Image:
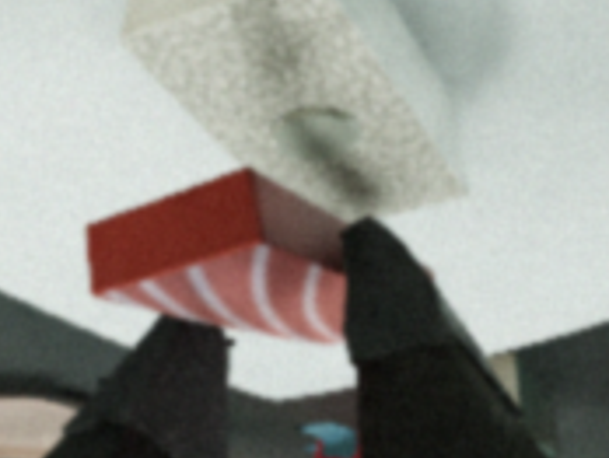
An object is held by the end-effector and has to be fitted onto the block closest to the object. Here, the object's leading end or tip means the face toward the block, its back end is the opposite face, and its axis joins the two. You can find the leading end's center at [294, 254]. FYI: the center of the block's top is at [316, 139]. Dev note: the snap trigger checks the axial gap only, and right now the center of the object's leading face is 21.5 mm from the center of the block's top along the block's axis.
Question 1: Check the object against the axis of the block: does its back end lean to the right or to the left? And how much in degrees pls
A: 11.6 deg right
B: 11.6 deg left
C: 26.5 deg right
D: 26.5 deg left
A

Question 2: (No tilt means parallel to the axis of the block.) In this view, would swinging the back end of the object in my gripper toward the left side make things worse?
No

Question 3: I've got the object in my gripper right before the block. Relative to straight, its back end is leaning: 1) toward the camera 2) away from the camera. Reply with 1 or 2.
2

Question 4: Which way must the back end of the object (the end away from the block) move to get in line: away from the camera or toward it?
Toward it
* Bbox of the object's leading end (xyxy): [78, 163, 432, 303]
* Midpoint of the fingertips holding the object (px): [276, 264]
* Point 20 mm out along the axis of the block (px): [317, 243]
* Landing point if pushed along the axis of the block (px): [295, 142]
